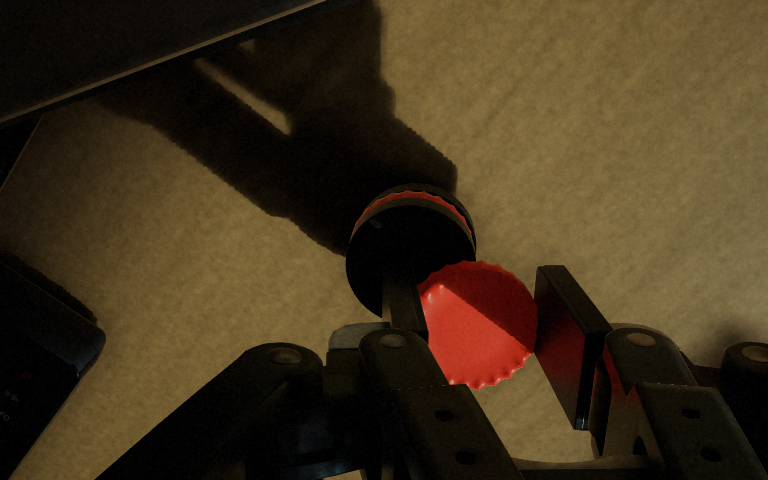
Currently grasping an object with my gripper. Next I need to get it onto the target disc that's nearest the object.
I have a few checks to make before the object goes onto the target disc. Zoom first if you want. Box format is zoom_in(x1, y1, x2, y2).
zoom_in(290, 100, 670, 480)
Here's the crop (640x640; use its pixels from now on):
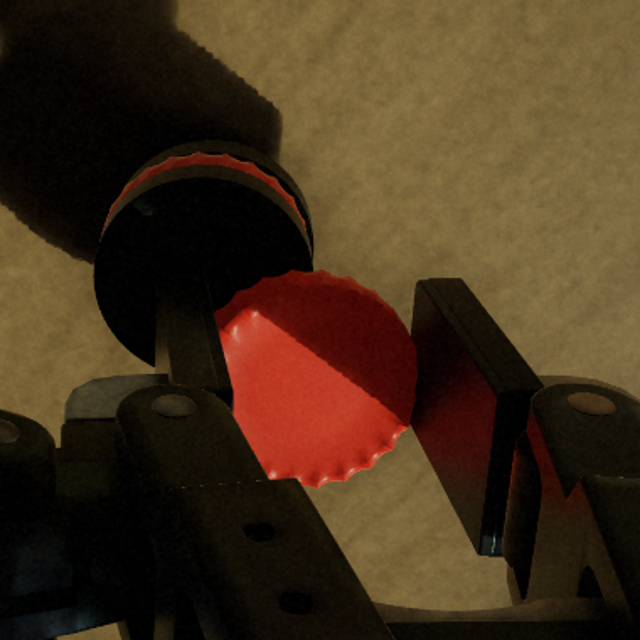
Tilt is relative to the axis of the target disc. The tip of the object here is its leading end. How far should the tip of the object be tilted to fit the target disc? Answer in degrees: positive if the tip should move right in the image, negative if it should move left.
+7.7°
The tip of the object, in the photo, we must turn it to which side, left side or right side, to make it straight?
right
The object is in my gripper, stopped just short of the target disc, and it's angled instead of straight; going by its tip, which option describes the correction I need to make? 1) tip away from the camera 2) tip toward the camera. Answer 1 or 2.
2
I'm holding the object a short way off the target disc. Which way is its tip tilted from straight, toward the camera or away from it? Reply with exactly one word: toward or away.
away
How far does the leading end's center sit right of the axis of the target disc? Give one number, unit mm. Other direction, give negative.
14
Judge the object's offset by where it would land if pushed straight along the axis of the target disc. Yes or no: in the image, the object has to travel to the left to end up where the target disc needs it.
Yes
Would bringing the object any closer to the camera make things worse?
No
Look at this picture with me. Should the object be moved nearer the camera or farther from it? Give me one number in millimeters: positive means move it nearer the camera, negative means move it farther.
+12 mm
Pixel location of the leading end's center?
(301, 370)
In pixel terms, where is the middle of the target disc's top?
(202, 282)
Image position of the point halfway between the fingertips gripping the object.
(302, 340)
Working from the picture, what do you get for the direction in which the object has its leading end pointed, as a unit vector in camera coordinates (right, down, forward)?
[-0.05, -0.34, 0.94]
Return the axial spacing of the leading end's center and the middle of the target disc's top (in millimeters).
4 mm
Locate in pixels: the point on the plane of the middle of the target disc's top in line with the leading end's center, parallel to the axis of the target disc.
(300, 357)
